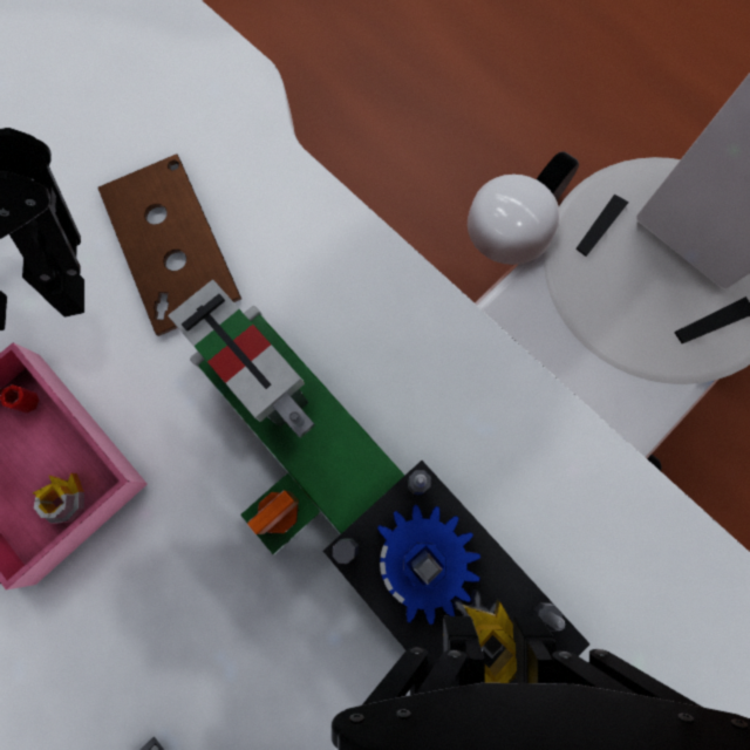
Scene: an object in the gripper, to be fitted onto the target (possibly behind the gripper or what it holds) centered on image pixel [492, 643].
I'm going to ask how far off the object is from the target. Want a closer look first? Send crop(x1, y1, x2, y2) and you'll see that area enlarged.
crop(390, 570, 540, 720)
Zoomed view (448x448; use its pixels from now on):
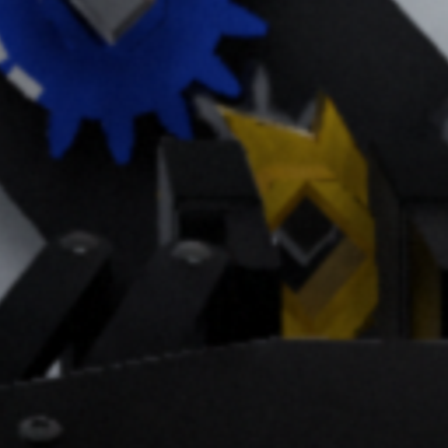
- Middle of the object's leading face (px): (290, 232)
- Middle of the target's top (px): (304, 219)
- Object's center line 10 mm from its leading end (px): (305, 251)
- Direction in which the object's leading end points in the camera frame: [0.03, 0.24, 0.97]
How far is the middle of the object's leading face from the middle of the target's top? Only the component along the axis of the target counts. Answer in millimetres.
Can't tell exactly when looking along the axis: probably 0 to 20 mm. A side view would settle it.
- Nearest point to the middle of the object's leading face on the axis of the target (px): (317, 236)
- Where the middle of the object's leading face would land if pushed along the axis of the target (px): (278, 215)
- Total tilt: 0 degrees
